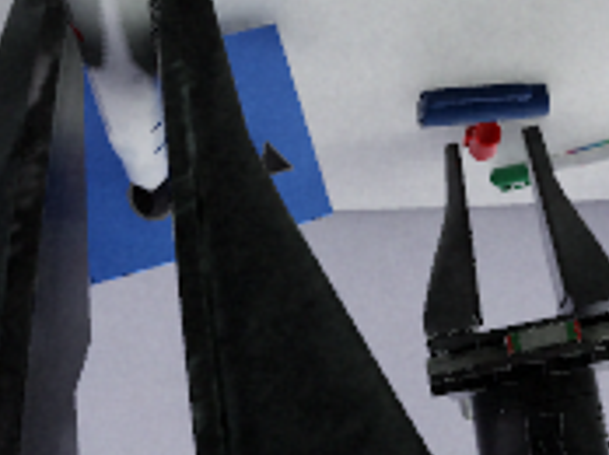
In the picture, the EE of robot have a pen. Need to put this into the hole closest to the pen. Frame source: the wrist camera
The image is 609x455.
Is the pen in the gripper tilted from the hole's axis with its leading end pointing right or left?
Right
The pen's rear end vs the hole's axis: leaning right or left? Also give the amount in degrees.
Left, 13 deg
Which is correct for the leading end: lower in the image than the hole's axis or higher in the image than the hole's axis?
Higher
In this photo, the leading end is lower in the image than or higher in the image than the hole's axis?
Higher
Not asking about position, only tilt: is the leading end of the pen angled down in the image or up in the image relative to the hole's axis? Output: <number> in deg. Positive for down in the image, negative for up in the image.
+8
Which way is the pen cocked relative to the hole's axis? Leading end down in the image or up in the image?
Down
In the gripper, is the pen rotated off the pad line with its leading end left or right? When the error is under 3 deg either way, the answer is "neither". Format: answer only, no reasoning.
neither
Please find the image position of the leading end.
(151, 186)
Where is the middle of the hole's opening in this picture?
(153, 195)
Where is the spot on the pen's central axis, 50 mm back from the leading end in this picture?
(134, 108)
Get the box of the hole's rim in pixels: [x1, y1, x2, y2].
[131, 173, 174, 217]
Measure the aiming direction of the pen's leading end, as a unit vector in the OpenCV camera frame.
[-0.02, 0.41, 0.91]
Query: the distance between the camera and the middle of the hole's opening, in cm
18.6 cm
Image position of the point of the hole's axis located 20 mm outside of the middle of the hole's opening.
(173, 186)
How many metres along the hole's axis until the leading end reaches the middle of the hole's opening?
Hard to tell from nearly end-on: probably 0.0000 to 0.0100 m. A look from the side would settle it.
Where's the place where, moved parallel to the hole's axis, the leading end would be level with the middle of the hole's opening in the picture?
(149, 187)
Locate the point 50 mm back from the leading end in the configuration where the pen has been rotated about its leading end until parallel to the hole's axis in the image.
(212, 154)
